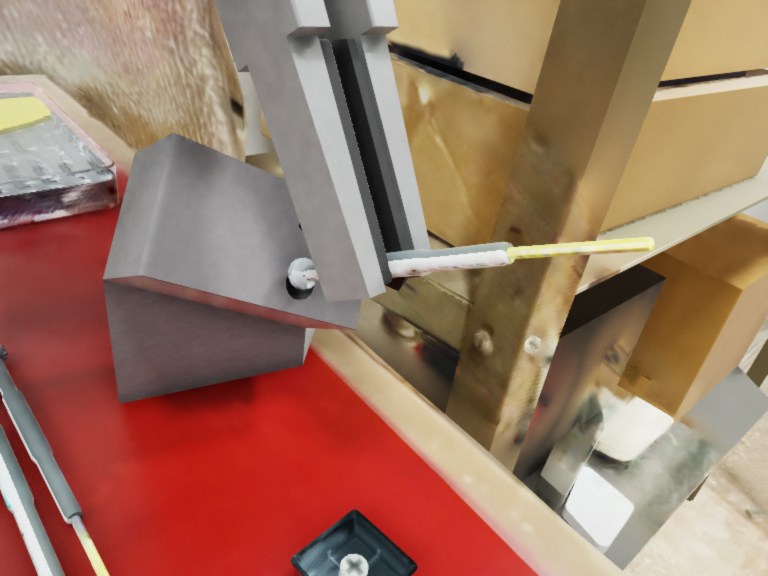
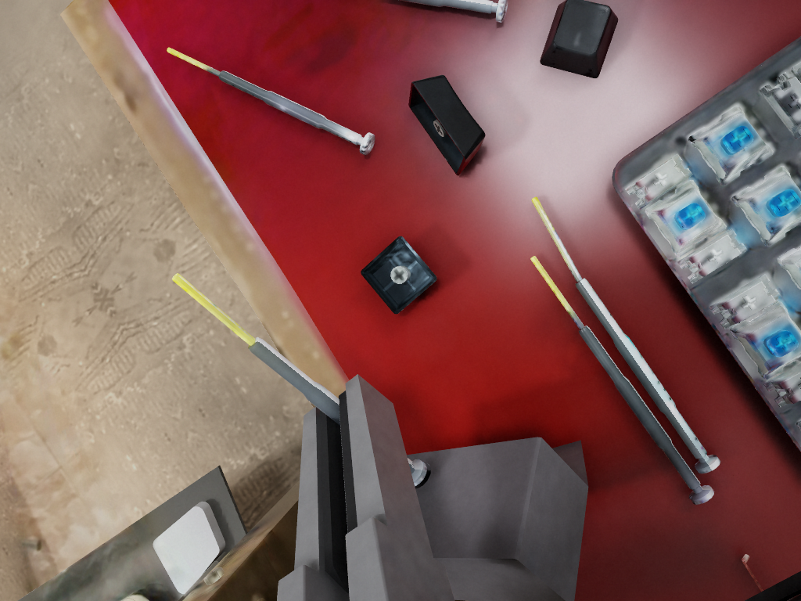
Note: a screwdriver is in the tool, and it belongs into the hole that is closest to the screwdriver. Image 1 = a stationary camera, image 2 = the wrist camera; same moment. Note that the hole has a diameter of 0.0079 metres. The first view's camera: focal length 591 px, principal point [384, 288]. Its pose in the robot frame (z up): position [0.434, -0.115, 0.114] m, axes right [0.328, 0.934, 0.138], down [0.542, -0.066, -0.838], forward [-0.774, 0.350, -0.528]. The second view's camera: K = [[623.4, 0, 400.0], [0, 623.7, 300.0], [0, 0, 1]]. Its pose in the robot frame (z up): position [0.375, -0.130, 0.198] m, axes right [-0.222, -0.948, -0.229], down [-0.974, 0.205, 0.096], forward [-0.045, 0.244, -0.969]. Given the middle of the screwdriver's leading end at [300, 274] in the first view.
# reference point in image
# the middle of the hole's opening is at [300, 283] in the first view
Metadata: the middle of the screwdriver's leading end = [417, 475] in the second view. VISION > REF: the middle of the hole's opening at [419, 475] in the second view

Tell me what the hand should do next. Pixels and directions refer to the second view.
Move the screwdriver 2.7 mm away from the camera. Then push it straight in.
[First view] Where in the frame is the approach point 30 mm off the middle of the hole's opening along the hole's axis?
[384, 279]
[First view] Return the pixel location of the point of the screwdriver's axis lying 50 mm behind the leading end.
[469, 258]
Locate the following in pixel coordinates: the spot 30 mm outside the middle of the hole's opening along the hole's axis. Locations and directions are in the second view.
[345, 412]
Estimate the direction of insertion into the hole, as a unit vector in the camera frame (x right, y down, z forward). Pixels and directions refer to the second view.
[0.62, 0.65, 0.44]
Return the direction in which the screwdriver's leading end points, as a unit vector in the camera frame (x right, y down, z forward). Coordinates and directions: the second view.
[0.64, 0.63, 0.44]
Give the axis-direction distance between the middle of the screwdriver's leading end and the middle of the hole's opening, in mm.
2.7 mm
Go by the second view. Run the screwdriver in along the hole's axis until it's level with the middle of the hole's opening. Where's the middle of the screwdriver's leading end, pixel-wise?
[423, 480]
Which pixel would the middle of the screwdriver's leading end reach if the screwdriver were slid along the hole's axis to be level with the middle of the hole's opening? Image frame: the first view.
[293, 274]
